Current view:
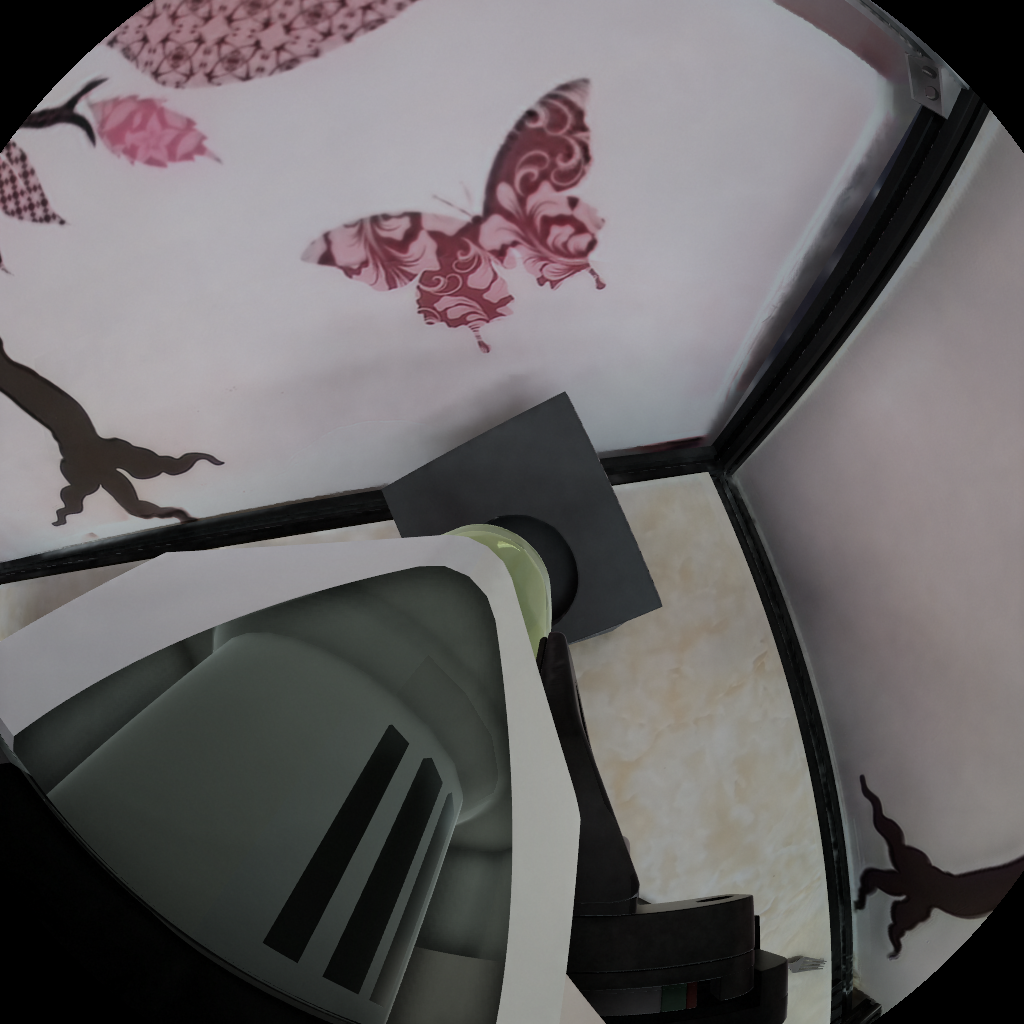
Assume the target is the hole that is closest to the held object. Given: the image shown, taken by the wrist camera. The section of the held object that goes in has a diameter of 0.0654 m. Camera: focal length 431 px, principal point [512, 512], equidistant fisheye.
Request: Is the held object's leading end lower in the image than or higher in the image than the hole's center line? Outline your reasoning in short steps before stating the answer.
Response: Leading end at [487, 584], hole at [516, 576]
Gap along the axis ≈ 27.0 mm
Pushed straight in, it lands at [502, 573]
Its miss has a component of 2.6 px toward the top of the picture
Scale that way ≈ 1.8 px/mm
Offset = 2.6 / 1.8 = 1.4 mm
=> higher
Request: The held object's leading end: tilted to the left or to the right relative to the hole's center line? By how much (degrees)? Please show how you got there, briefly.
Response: Leading end at [487, 584]
10 mm back along its center line: [481, 593]
If it were straight, that would be at [480, 589]
The difference has a component of 0.6 px to the right
At about 2.06 px/mm, that's 0.6 / 2.06 = 0.3 mm
Its tail end leans asin(0.3 / 10) = 2° that way, so its leading end points to the left
=> left, 2 degrees
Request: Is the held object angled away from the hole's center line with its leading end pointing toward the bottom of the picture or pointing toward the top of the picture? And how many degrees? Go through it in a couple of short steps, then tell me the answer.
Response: Leading end at [487, 584]
10 mm back along its center line: [481, 593]
If it were straight, that would be at [480, 589]
The difference has a component of 4.2 px toward the bottom of the picture
At about 2.09 px/mm, that's 4.2 / 2.09 = 2.0 mm
Its tail end leans asin(2.0 / 10) = 12° that way, so its leading end points toward the top of the picture
=> up, 12 degrees
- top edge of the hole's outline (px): [516, 513]
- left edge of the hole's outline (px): [457, 572]
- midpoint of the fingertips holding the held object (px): [533, 651]
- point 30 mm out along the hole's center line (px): [500, 589]
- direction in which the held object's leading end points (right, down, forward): [0.22, -0.27, 0.94]
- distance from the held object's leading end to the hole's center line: 7.7 mm
